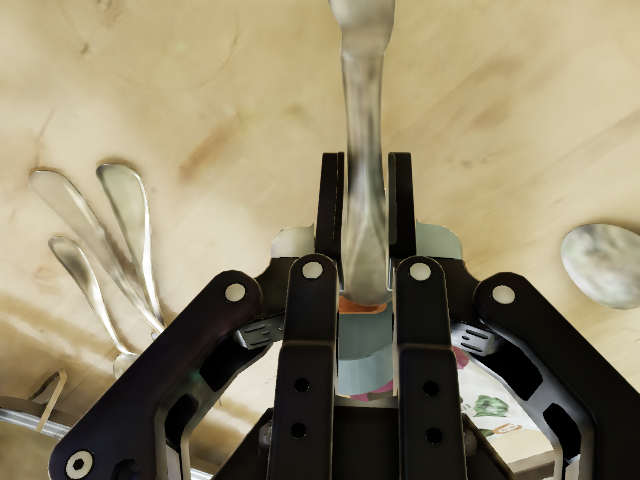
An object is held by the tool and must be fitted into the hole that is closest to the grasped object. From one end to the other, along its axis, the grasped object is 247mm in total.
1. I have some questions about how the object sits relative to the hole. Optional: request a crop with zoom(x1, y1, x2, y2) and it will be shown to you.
zoom(270, 110, 510, 350)
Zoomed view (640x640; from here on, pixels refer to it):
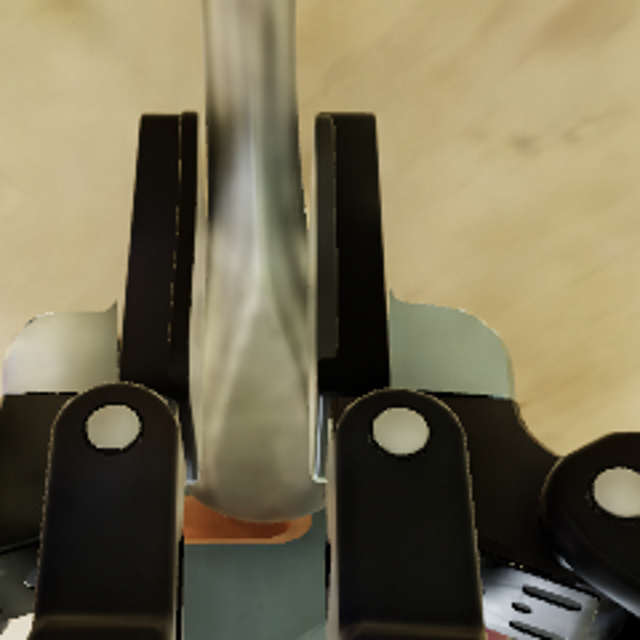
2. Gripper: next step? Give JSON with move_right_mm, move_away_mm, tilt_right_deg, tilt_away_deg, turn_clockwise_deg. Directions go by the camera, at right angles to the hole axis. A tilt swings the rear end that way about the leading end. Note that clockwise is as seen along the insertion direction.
{"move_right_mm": -10.3, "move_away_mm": 0.5, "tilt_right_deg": 0, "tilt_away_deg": 6, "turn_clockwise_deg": 0}
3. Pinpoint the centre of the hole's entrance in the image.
(203, 518)
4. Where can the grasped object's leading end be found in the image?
(266, 516)
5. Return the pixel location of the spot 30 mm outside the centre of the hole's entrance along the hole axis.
(191, 390)
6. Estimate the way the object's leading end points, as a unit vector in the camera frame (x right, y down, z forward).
[0.10, 0.64, 0.76]
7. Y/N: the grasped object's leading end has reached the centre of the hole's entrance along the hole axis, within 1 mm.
Yes
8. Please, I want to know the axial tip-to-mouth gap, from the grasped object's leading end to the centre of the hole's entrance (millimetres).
0.4 mm
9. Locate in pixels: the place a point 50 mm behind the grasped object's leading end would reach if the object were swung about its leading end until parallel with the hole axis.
(257, 284)
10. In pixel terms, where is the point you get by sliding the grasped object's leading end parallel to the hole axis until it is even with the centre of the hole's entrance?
(266, 517)
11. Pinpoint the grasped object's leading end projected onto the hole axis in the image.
(202, 517)
